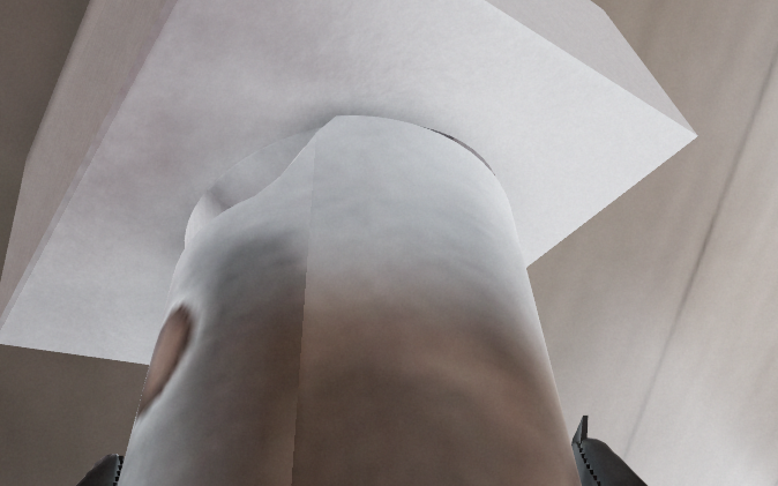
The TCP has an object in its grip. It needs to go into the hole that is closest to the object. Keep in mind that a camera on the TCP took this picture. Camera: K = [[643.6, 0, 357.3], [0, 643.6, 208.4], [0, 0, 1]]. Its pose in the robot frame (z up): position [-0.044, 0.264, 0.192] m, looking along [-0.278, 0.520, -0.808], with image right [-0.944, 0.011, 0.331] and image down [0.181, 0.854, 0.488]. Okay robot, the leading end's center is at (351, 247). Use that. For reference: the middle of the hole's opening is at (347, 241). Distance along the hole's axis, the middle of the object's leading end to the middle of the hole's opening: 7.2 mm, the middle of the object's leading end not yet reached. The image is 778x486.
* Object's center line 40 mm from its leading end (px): (350, 436)
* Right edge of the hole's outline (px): (501, 208)
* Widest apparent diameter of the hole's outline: 320 px
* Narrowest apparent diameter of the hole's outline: 195 px
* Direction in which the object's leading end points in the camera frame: [0.00, -0.69, 0.72]
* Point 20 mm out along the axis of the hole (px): (364, 321)
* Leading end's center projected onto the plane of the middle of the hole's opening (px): (345, 219)
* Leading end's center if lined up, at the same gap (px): (353, 268)

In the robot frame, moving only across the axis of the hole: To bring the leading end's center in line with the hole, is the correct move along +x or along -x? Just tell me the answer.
-x

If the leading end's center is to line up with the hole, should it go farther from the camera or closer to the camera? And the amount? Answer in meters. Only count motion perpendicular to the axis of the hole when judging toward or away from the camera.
Farther, 0.007 m

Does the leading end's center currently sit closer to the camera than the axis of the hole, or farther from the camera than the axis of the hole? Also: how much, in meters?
Closer, 0.007 m

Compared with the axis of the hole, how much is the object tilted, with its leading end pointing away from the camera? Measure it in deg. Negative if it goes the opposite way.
8

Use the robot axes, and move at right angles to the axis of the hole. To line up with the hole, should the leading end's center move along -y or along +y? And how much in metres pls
+y, 0.007 m

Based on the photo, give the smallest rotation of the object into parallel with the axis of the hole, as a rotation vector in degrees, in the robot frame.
[-5, -10, 4]

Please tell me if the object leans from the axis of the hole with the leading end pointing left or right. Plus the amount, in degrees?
Right, 9°

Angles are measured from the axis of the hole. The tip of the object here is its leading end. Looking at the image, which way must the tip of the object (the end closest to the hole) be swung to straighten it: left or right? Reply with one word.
left

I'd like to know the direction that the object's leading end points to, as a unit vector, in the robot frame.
[-0.32, -0.21, -0.92]
